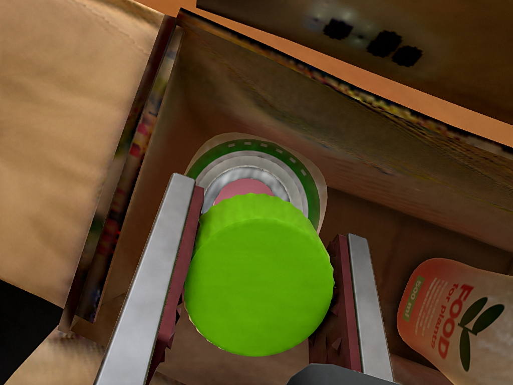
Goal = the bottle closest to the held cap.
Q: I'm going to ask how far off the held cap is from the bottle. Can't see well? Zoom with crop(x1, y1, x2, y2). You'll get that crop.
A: crop(80, 75, 390, 385)
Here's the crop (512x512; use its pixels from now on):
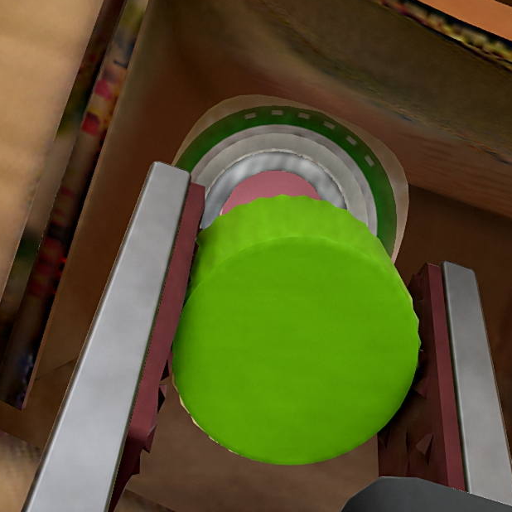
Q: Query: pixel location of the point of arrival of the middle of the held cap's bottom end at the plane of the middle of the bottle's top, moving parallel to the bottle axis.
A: [286, 289]
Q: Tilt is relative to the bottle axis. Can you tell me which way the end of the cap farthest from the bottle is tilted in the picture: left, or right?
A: Right
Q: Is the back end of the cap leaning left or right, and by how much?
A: Right, 5.1°
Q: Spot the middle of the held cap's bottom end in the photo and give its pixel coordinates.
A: [285, 305]
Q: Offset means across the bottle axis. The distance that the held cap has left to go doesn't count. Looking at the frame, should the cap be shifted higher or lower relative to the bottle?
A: Higher
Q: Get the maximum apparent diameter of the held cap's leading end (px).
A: 229 px
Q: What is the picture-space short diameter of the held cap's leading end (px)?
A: 212 px
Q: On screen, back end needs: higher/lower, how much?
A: Higher, 16.1°
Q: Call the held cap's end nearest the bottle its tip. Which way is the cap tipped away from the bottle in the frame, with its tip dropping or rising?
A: rising
